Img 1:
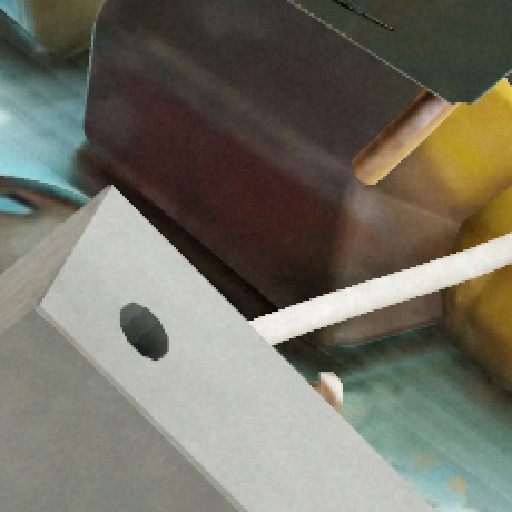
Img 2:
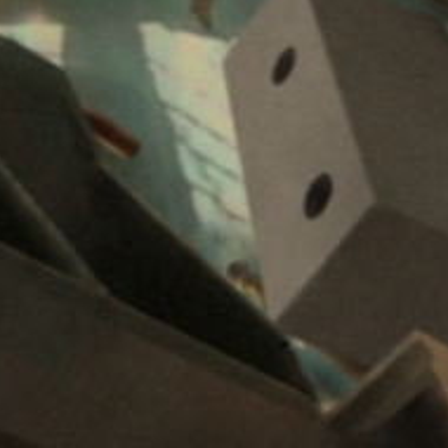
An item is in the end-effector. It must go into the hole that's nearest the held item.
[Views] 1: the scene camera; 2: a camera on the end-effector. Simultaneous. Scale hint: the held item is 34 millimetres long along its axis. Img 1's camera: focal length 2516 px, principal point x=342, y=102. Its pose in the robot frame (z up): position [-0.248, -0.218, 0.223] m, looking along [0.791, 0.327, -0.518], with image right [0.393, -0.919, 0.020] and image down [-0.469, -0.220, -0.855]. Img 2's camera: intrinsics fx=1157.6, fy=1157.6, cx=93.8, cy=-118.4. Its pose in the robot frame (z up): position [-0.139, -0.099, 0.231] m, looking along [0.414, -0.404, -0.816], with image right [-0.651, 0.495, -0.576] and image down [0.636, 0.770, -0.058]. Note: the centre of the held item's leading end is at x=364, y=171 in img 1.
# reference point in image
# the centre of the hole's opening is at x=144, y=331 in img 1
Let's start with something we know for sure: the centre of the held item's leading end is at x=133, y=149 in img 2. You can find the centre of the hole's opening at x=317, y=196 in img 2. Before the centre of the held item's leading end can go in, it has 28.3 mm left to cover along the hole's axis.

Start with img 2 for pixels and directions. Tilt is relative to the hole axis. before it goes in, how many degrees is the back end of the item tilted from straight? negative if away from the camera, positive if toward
+14°

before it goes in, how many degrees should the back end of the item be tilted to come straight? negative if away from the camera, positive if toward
-14°

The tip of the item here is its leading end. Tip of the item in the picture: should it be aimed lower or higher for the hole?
higher

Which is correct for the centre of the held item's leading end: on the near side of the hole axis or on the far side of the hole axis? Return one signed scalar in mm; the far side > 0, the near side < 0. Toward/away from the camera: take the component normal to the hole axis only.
+6.2

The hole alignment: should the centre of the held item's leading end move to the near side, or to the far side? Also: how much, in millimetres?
6.2 mm to the near side

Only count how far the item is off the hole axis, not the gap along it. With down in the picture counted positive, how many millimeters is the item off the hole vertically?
3.9 mm

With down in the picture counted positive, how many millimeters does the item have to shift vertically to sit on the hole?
-3.9 mm
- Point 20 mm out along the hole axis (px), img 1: x=276, y=226
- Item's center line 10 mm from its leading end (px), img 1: x=420, y=117
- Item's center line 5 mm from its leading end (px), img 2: x=108, y=135
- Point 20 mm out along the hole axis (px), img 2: x=204, y=149
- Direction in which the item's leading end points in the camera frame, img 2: [0.75, 0.51, 0.42]
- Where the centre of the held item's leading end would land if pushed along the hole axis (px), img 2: x=290, y=213
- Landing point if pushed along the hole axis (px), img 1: x=178, y=317
